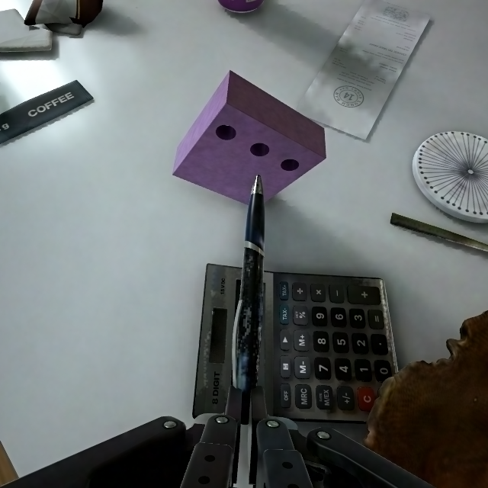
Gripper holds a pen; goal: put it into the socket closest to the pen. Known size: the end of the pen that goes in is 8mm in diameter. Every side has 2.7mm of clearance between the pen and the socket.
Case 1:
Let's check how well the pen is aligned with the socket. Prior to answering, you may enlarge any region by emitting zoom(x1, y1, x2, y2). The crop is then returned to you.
zoom(180, 70, 320, 210)
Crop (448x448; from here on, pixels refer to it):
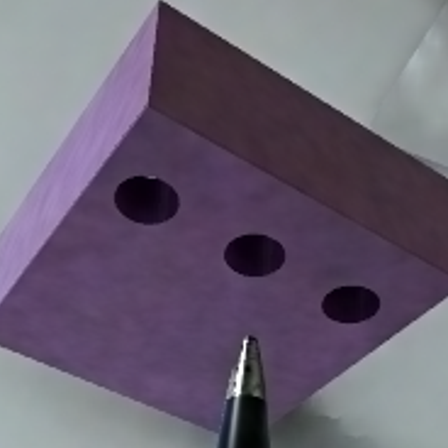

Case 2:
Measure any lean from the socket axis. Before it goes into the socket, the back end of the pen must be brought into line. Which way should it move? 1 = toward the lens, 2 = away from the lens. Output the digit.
1

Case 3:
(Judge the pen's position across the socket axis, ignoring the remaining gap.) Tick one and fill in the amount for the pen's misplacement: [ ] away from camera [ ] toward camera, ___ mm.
Toward camera, 6 mm

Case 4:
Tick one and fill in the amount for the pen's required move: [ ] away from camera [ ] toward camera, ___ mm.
Away from camera, 6 mm

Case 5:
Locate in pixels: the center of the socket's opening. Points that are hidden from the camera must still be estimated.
(254, 256)

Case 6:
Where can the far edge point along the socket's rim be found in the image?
(253, 276)

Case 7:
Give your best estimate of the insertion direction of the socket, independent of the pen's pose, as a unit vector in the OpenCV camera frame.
[0.06, -0.90, 0.42]

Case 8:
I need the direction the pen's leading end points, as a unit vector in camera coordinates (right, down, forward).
[0.06, -0.94, 0.33]

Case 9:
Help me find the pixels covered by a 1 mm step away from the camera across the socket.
3.2

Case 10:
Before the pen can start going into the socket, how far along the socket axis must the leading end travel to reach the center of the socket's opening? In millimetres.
27 mm

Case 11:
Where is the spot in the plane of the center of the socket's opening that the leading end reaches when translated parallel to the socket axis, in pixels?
(254, 235)

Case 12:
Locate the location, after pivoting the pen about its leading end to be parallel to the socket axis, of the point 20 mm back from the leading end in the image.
(245, 426)
